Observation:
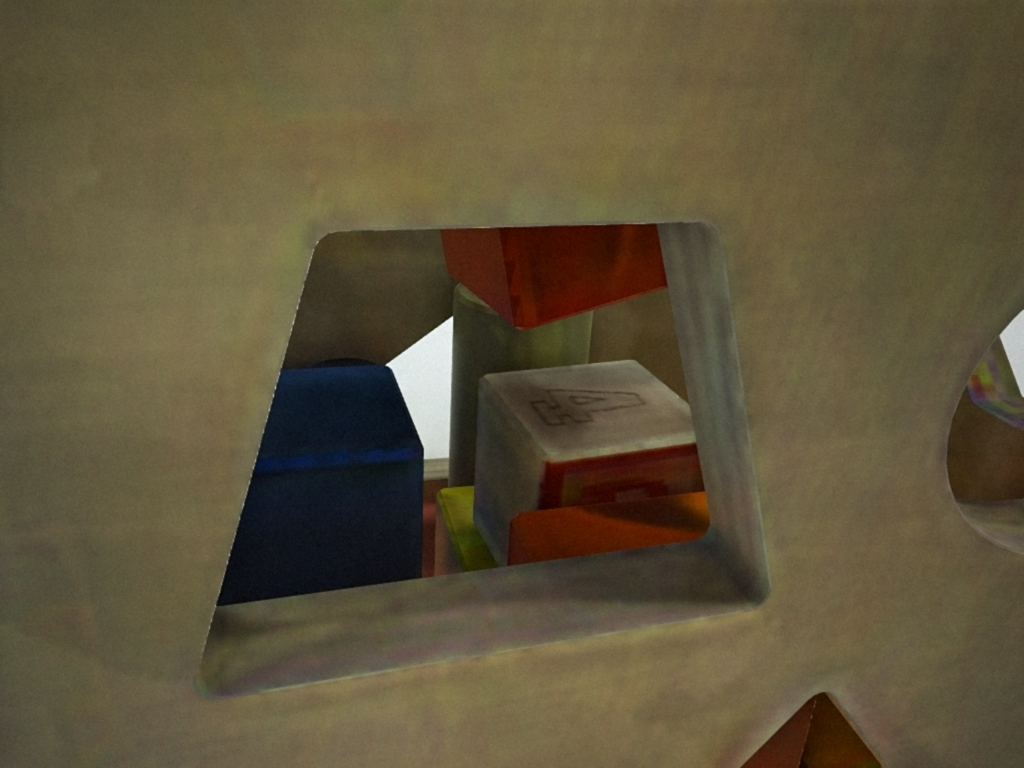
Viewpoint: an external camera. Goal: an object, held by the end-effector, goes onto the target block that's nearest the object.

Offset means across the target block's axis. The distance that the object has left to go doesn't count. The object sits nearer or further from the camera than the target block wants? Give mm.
Further, 2.8 mm.
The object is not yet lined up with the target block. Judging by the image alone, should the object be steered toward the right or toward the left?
Toward the right
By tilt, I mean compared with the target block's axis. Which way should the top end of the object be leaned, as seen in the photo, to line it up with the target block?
Right
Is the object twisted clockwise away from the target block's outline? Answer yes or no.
No
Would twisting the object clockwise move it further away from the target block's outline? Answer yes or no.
No
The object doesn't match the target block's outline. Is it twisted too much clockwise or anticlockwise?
anticlockwise
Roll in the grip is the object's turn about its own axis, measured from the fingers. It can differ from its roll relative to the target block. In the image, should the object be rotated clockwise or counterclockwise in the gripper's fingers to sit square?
clockwise
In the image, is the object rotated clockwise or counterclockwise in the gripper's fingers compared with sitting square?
counterclockwise
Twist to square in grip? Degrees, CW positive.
+9°
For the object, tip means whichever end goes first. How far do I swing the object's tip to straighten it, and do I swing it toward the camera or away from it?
4°, toward the camera
